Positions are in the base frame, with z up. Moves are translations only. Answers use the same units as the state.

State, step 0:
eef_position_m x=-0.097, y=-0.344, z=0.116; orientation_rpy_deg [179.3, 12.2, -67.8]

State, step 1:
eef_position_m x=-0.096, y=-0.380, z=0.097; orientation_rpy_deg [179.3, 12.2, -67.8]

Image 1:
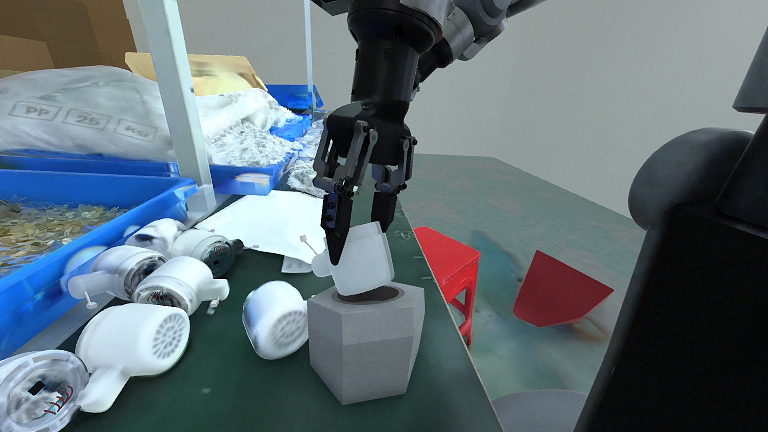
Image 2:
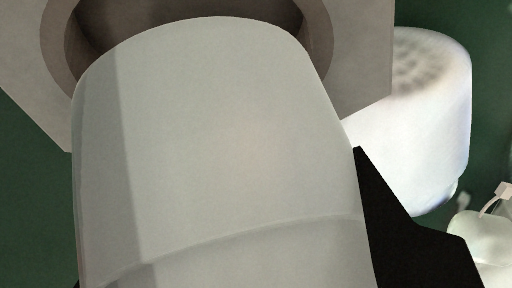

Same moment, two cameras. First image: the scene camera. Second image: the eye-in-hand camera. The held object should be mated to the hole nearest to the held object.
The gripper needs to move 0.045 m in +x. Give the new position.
x=-0.051, y=-0.380, z=0.097
